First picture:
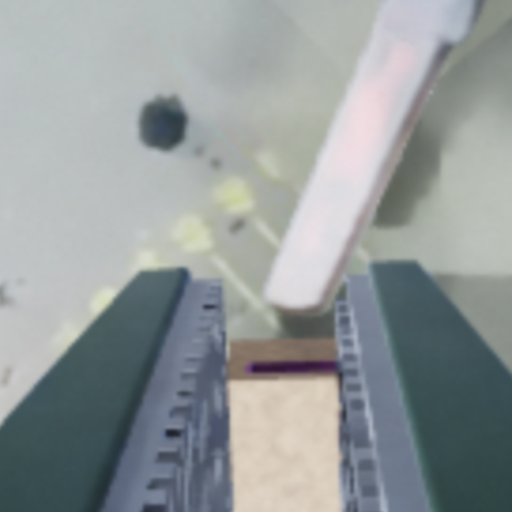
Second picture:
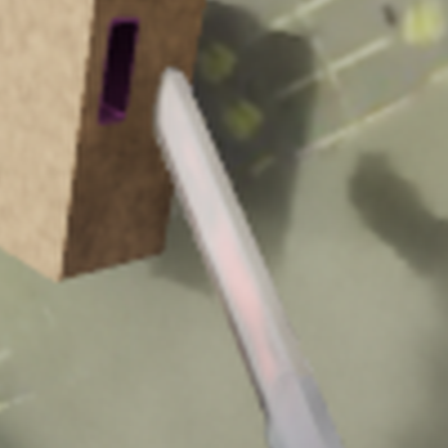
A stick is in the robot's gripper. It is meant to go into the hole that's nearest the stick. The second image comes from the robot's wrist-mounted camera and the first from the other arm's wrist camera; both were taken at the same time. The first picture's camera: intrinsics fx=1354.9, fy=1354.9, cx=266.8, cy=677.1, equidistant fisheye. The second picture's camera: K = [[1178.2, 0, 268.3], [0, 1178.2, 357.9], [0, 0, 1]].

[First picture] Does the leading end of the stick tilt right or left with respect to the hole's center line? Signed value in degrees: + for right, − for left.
-19

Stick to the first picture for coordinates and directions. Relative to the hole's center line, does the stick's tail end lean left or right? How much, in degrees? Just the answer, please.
right, 19°

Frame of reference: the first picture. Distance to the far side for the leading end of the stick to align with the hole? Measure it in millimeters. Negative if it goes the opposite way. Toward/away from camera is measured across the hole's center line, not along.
0.1

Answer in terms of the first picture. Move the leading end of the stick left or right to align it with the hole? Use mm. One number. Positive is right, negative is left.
0.3

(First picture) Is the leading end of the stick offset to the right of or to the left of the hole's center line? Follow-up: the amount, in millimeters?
left, 0.3 mm

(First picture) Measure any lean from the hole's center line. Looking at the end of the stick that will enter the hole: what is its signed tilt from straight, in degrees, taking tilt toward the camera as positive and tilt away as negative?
-26°

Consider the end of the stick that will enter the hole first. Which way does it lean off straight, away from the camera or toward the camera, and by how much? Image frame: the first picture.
Away from the camera, 26°
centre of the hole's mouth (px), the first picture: (294, 366)
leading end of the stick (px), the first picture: (291, 312)
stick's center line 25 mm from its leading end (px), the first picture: (344, 190)
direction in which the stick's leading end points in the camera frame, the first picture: [-0.30, 0.53, 0.80]
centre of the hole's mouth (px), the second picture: (118, 71)
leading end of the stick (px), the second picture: (163, 90)
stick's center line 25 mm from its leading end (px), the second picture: (214, 217)
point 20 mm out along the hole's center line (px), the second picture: (220, 119)
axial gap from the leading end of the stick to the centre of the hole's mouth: 9.2 mm
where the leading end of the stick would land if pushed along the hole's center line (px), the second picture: (118, 69)
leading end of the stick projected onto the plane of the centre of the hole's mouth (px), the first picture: (292, 367)
